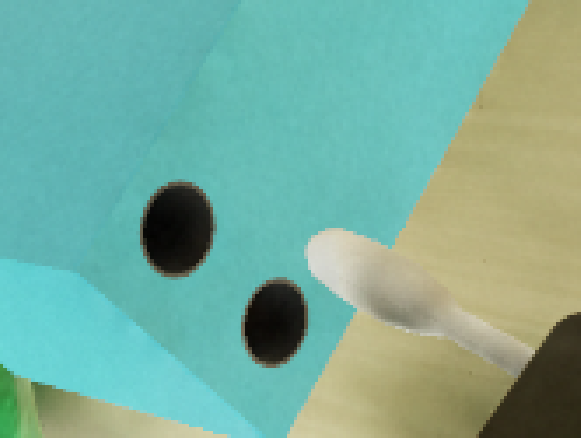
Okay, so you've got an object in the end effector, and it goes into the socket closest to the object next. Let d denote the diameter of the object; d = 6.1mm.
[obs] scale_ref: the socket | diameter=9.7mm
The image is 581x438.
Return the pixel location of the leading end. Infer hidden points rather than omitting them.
[317, 247]
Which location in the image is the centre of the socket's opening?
[178, 229]
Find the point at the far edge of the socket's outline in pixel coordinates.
[211, 235]
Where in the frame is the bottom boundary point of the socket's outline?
[171, 273]
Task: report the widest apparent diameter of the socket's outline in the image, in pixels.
89 px
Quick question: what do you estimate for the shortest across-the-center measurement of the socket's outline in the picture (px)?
68 px
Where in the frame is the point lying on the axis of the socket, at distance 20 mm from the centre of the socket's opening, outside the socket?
[303, 250]
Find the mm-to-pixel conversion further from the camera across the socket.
7.0
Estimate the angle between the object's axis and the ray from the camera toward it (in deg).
37°
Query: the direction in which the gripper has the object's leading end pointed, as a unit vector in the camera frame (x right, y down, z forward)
[-0.52, -0.36, 0.77]
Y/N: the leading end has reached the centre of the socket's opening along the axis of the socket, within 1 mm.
no
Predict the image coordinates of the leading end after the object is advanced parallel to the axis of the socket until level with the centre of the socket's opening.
[136, 218]
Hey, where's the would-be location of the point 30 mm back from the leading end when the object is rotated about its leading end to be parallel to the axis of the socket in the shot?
[567, 286]
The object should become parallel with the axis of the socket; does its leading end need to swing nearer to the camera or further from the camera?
nearer
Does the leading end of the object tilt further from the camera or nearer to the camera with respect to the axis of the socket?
further
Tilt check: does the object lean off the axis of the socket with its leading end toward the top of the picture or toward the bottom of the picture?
up
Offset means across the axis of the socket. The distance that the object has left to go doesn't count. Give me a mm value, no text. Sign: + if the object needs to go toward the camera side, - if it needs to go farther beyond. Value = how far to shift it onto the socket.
-6
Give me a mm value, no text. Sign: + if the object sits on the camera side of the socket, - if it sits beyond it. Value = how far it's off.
6
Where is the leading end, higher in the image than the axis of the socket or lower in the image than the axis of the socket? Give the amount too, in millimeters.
higher, 1 mm
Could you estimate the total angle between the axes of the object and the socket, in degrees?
15°
